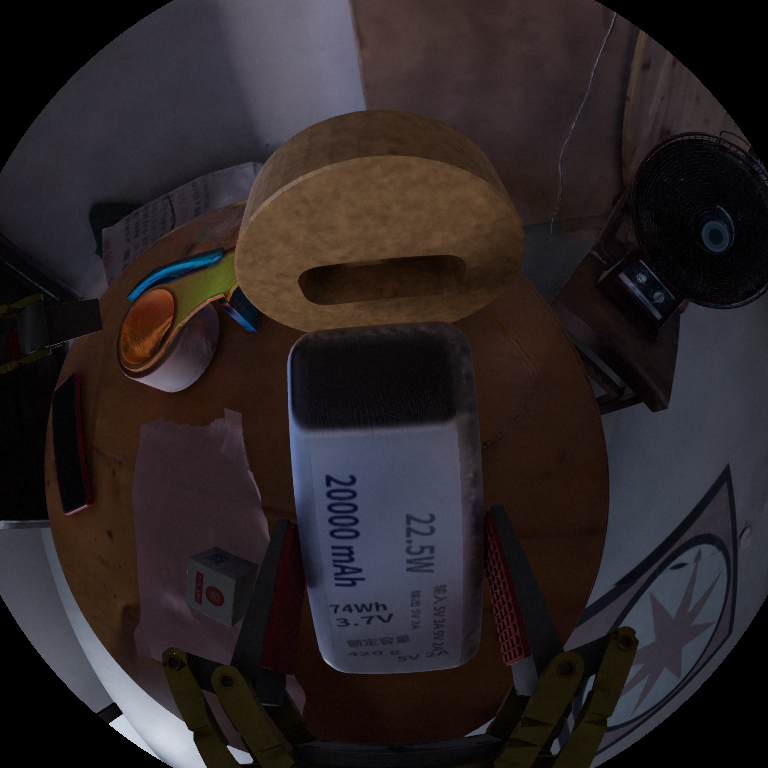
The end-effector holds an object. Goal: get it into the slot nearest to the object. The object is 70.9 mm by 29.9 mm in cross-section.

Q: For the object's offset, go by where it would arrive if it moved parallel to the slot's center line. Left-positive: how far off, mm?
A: 4 mm

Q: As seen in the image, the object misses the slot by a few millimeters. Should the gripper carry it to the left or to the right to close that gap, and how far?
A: To the right, 4 mm

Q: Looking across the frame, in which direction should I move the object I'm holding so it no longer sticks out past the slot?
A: To the right.

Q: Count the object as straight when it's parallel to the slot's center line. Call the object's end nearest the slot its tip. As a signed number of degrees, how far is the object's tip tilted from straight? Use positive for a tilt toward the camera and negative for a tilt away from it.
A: +6.9°

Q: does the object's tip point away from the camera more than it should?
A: no

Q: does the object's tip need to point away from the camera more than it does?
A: yes
